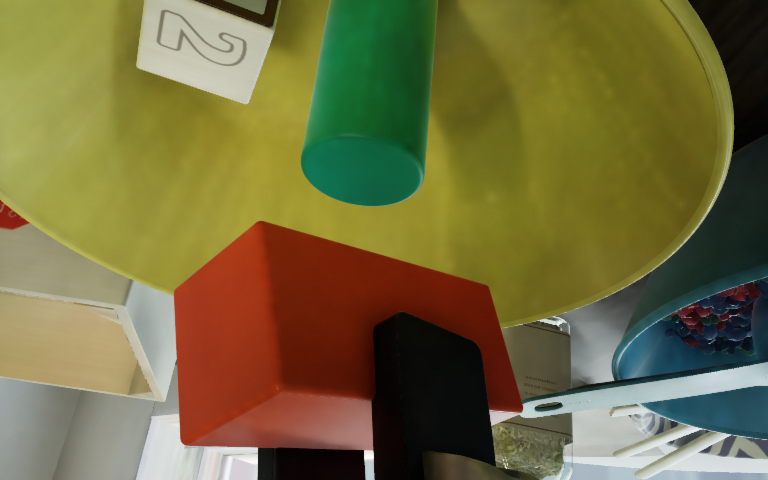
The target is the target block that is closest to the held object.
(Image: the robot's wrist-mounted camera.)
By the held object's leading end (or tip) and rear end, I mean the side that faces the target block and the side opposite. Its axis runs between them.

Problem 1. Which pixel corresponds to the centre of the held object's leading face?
(342, 284)
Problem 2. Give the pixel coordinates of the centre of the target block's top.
(361, 174)
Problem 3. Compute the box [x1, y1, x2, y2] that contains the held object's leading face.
[170, 214, 489, 330]
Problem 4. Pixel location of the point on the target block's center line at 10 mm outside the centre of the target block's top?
(356, 211)
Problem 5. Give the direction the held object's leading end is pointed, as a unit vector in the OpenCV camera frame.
[-0.17, -0.86, 0.48]
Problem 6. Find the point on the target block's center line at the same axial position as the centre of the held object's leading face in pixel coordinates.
(344, 291)
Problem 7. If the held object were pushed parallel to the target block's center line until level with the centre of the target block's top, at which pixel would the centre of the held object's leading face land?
(360, 165)
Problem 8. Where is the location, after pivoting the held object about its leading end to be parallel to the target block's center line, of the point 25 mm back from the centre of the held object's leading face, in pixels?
(324, 406)
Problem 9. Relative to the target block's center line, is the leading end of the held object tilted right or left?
Left
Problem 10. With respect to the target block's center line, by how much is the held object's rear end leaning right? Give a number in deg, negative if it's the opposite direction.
16
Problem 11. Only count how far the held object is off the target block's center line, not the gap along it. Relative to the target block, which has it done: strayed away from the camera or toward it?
toward
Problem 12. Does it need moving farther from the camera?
Yes.
